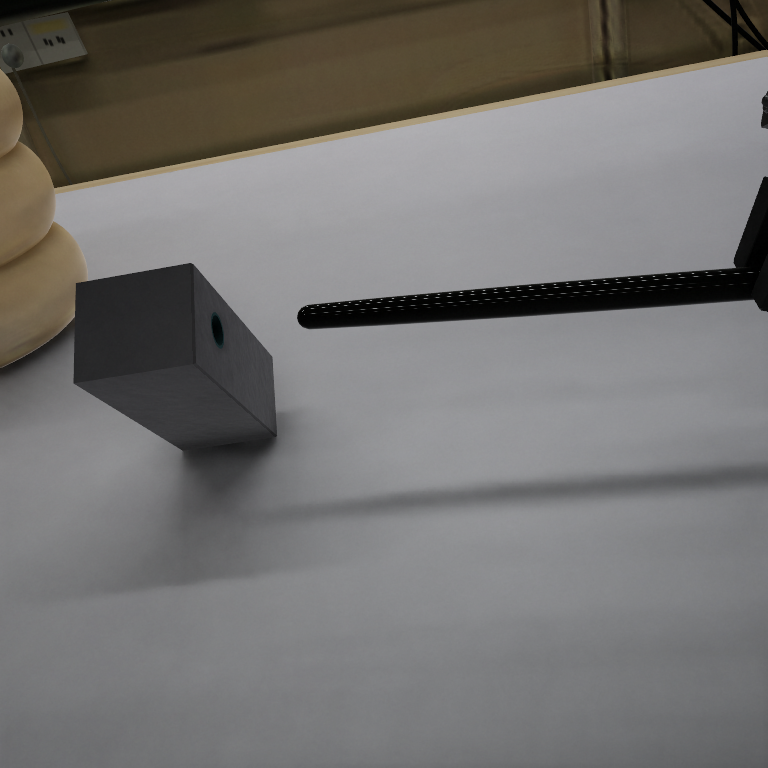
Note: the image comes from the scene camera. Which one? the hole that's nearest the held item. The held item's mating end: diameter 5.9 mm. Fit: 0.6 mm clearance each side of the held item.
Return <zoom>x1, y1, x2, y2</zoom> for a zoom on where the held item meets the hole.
<zoom>140, 210, 420, 490</zoom>
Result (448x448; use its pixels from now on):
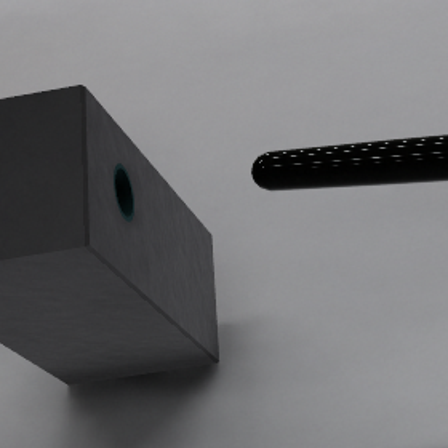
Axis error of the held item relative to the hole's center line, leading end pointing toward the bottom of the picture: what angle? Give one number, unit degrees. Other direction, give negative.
-5
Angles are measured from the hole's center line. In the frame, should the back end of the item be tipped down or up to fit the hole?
up
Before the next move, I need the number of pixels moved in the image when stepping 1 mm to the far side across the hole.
2.2
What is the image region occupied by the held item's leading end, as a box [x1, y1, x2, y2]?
[247, 155, 257, 189]
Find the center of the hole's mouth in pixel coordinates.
[124, 192]
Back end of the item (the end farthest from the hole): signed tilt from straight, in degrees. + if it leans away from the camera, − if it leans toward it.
-5°
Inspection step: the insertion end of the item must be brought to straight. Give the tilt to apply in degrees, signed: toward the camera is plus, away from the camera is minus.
5°
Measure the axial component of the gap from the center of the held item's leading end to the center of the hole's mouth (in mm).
19 mm
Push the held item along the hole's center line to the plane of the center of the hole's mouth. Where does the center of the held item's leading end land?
[125, 193]
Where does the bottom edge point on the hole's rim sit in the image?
[128, 217]
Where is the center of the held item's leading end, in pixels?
[252, 172]
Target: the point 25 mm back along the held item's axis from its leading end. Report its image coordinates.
[426, 159]
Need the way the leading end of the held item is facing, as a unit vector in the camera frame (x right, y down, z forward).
[-0.98, 0.06, 0.21]
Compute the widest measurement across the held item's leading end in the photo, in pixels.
34 px
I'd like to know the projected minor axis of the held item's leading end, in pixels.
10 px
